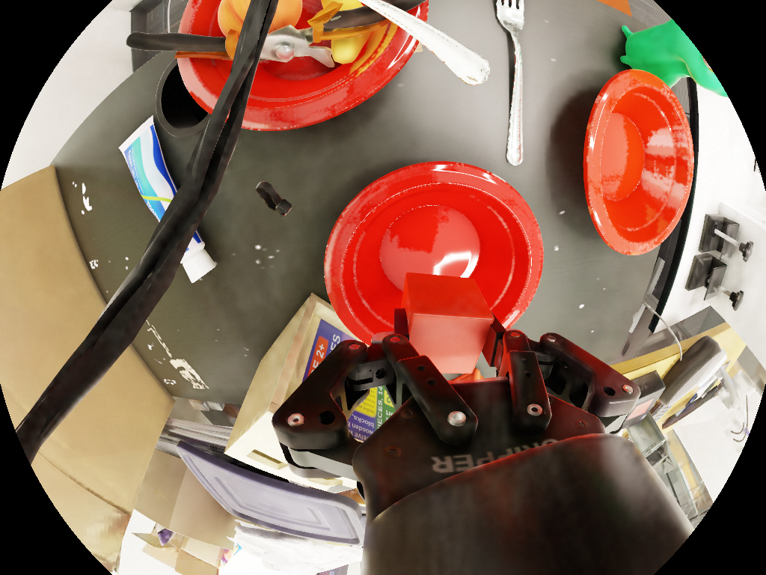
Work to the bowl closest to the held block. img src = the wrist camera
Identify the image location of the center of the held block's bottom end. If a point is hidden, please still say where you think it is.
(434, 303)
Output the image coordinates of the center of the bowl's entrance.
(440, 282)
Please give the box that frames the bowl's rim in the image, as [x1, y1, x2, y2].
[342, 184, 529, 351]
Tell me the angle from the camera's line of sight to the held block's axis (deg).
35
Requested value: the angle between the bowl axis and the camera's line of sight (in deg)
33
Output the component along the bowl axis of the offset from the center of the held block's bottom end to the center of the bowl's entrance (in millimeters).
20
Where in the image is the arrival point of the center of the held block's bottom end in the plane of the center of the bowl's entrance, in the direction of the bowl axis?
(430, 287)
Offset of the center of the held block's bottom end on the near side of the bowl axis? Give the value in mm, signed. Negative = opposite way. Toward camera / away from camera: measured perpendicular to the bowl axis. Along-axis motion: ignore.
-2
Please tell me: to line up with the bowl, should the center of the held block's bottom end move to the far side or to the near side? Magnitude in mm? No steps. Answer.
2 mm to the near side
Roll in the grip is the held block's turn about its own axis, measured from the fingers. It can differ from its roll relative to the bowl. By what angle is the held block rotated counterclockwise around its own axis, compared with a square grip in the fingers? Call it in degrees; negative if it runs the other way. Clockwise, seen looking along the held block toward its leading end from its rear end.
-6
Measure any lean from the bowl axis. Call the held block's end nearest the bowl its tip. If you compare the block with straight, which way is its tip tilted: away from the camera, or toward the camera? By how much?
Away from the camera, 2 degrees
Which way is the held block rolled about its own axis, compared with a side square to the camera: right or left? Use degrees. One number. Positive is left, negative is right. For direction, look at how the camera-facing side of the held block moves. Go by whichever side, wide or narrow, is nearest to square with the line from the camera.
-23
